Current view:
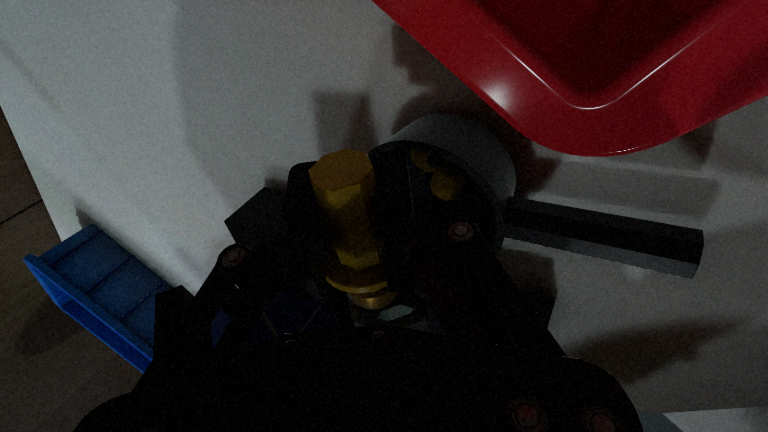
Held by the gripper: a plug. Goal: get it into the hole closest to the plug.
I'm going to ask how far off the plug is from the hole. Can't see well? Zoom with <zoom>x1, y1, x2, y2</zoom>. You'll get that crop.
<zoom>190, 70, 480, 360</zoom>
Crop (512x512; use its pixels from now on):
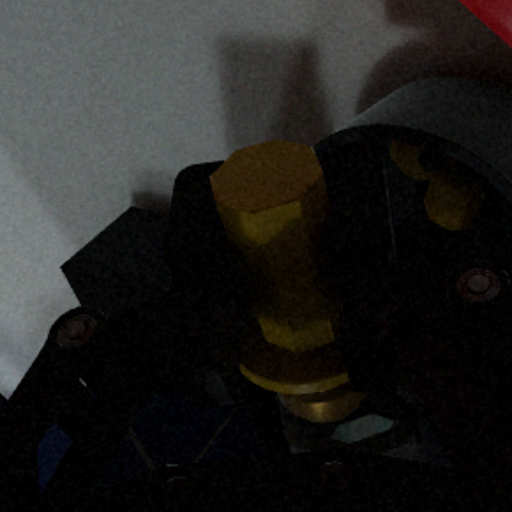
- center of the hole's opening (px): (353, 394)
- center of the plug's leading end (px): (327, 389)
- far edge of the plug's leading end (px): (319, 356)
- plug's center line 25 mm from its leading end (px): (302, 302)
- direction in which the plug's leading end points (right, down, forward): [0.15, 0.70, 0.70]
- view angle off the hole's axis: 41°
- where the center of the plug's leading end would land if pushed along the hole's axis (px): (331, 402)
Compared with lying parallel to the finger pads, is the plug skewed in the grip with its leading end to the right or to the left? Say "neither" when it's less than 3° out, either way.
neither
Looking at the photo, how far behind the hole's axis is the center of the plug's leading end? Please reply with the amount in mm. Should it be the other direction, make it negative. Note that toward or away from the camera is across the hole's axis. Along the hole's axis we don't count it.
-0.3
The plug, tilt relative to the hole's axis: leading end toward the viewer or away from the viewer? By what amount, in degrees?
6° away
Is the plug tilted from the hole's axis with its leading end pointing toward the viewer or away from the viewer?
away
